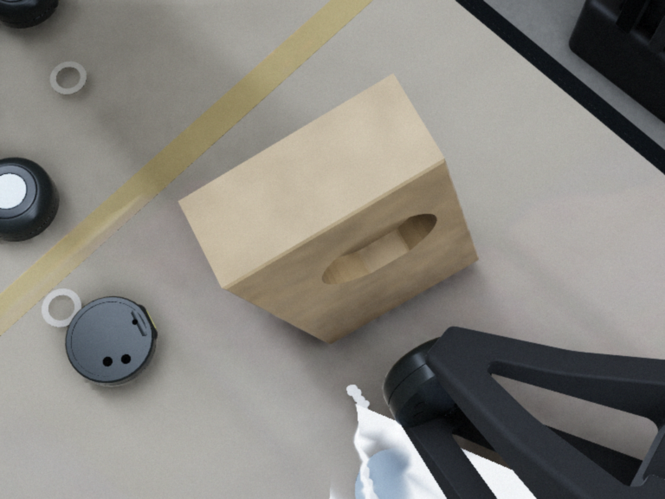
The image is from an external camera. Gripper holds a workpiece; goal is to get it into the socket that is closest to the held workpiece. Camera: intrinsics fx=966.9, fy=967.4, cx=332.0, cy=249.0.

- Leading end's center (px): [423, 359]
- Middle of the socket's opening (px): [380, 250]
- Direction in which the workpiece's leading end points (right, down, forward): [-0.42, -0.73, 0.53]
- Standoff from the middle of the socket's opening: 2.9 cm
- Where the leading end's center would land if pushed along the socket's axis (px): [374, 272]
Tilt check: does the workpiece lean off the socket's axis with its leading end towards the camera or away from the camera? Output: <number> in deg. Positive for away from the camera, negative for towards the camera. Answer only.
16
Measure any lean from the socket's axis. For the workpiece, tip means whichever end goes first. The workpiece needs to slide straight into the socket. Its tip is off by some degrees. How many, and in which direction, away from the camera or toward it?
16 degrees, away from the camera.
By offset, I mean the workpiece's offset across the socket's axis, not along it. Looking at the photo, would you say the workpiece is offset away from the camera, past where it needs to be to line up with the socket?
Yes
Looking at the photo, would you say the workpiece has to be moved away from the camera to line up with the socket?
No
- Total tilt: 16°
